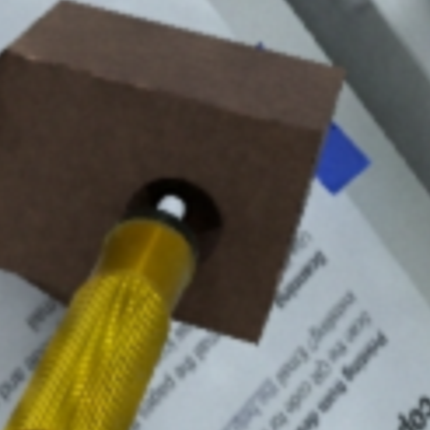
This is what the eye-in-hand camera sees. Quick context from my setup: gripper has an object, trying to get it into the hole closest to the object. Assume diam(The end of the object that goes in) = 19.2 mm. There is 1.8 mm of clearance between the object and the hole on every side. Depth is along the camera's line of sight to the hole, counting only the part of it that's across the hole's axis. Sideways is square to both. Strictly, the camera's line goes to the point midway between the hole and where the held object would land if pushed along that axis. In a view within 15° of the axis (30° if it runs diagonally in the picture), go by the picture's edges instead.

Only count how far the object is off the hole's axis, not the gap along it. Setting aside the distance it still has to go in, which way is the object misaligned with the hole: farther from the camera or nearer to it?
Nearer

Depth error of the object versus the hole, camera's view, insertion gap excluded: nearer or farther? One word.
nearer

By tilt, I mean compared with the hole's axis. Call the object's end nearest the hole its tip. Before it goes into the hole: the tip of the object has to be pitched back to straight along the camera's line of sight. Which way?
Away from the lens

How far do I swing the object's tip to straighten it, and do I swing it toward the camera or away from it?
6°, away from the camera

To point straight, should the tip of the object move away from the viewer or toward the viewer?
away
